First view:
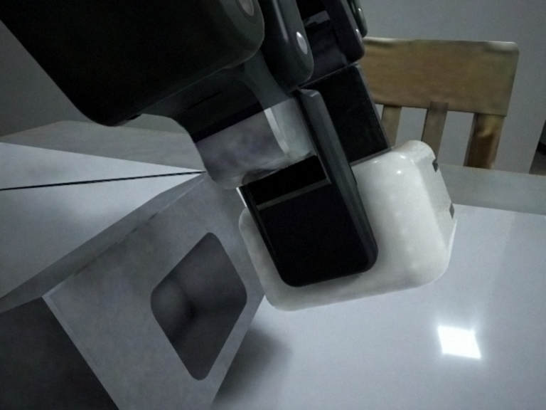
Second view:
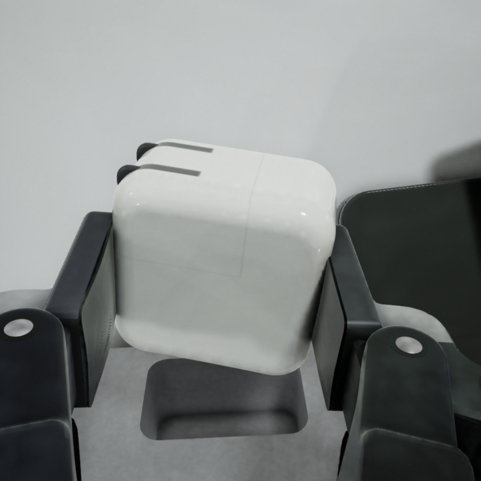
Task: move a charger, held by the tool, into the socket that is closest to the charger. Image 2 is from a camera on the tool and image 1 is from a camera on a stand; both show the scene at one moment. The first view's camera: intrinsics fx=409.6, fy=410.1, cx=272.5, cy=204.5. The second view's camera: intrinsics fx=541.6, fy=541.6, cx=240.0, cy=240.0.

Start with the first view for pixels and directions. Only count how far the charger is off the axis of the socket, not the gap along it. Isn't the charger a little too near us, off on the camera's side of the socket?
Yes
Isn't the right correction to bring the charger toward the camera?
No
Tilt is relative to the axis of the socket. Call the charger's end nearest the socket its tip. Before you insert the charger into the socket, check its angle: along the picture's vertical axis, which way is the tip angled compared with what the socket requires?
Up
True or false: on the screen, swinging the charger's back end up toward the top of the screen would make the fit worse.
False
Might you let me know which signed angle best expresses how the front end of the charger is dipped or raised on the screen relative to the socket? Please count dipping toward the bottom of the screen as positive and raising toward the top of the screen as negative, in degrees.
-2.9°
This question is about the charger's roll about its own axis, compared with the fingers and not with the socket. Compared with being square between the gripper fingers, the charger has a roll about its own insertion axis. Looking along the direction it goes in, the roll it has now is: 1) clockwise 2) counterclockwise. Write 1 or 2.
1
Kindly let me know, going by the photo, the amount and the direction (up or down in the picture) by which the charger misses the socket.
Up, 8.6 mm
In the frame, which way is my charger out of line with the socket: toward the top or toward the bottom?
top
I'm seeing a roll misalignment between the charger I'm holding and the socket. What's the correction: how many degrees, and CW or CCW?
11.0° CCW
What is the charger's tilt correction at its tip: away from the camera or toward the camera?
The tip needs 7.1° toward the camera.
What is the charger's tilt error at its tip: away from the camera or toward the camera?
The tip is off by 7.1° away from the camera.
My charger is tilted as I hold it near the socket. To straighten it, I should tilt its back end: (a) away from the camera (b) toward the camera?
a
